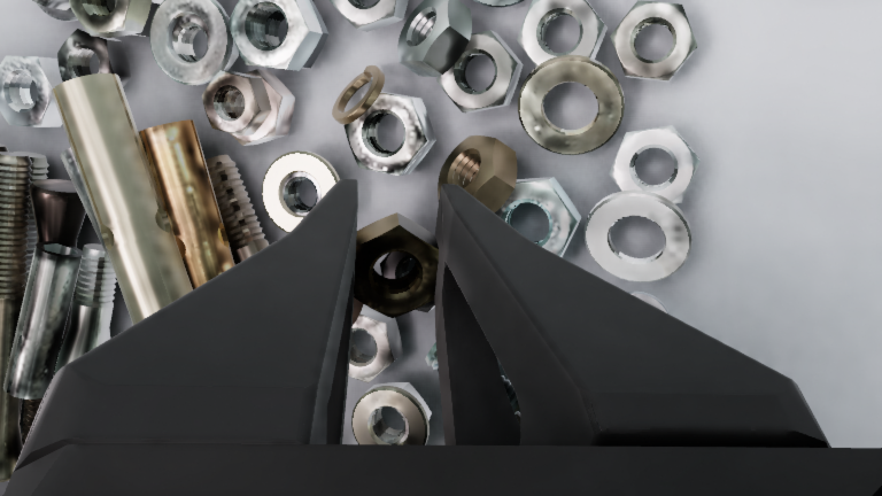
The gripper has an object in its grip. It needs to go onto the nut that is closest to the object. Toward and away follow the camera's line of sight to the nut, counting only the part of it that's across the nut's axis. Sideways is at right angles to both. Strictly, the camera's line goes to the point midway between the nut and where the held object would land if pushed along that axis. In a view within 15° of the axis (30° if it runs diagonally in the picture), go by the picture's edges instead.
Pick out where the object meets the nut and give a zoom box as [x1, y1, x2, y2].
[280, 160, 480, 360]
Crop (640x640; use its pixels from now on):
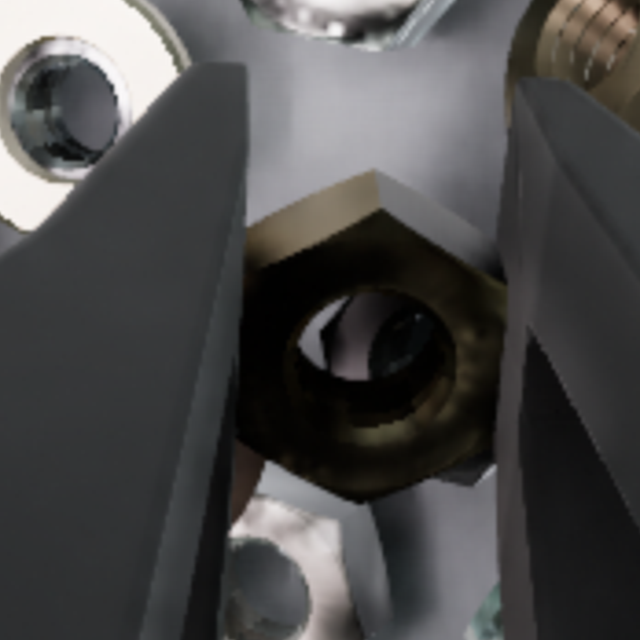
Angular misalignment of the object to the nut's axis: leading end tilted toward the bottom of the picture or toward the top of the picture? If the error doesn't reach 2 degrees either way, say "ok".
Up
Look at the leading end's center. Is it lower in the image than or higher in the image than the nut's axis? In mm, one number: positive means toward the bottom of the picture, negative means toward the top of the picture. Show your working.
Leading end at (362, 310), nut at (432, 369)
Gap along the axis ≈ 6.0 mm
Pushed straight on, it lands at (399, 292)
Its miss has a component of 83.2 px toward the top of the picture
Scale that way ≈ 17.71 px/mm
Offset = 83.2 / 17.71 = 4.7 mm
So: -4.7
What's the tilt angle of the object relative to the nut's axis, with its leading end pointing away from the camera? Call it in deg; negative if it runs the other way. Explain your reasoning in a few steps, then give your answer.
Leading end at (362, 310)
10 mm back along its center line: (374, 390)
If it were straight, that would be at (293, 344)
The difference has a component of 39.7 px nearer to the camera
At about 18.23 px/mm, that's 39.7 / 18.23 = 2.2 mm
Its rear end leans asin(2.2 / 10) = 13° that way, so its leading end points further from the camera
So: 13
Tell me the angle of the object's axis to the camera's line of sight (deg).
24 degrees
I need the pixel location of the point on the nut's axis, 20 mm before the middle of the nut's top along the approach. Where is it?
(300, 447)
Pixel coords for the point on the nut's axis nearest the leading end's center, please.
(396, 390)
